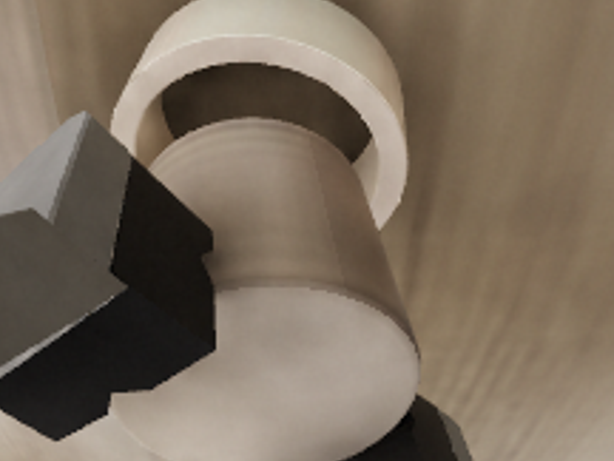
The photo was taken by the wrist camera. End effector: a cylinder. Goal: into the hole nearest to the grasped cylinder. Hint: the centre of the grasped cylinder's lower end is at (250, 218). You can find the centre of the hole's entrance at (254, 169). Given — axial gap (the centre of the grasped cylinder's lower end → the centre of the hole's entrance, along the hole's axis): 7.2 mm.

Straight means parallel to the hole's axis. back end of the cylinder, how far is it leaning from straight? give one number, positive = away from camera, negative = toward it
-10.0°
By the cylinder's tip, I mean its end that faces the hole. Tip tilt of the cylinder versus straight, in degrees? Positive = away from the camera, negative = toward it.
+10.0°
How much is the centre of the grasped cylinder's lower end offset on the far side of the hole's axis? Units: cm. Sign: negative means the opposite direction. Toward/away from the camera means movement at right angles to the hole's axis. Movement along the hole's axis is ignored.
+0.19
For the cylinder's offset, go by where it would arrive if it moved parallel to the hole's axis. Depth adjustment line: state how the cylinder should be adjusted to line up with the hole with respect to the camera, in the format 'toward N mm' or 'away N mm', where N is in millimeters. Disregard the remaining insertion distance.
toward 1.9 mm
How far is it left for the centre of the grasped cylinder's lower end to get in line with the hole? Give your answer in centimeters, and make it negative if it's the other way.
+0.08
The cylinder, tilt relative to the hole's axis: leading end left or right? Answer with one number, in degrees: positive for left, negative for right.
+8.6
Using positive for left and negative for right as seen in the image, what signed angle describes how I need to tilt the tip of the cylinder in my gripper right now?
-8.6°
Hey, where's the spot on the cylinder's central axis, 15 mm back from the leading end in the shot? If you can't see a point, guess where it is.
(256, 299)
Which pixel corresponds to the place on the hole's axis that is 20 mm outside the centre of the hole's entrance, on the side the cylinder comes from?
(230, 285)
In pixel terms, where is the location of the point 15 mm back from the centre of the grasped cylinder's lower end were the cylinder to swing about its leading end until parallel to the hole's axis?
(232, 311)
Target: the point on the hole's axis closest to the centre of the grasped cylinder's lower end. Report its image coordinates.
(246, 206)
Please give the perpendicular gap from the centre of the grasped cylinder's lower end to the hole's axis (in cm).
0.21
